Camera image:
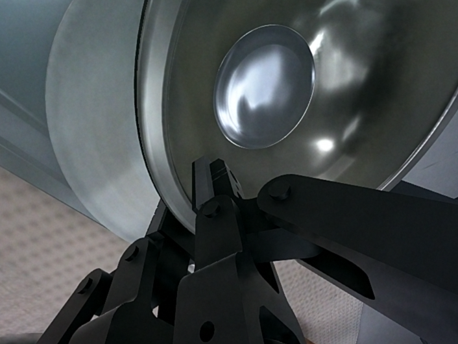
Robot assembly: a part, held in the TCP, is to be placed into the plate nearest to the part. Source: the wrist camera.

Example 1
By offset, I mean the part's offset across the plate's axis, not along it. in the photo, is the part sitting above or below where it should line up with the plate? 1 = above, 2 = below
1
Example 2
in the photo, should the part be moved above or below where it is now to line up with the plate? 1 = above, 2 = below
2
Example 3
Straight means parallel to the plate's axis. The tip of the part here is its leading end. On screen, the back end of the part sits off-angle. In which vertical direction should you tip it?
Up
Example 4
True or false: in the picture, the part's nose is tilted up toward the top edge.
True
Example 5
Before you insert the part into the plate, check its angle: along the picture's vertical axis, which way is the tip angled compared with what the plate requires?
Up
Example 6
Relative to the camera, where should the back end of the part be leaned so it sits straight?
Toward the camera
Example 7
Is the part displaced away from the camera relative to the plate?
Yes
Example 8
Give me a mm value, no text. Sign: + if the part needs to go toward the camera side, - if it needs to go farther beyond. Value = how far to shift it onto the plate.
10.6
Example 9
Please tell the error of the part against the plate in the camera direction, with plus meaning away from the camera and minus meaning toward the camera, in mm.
+10.6 mm
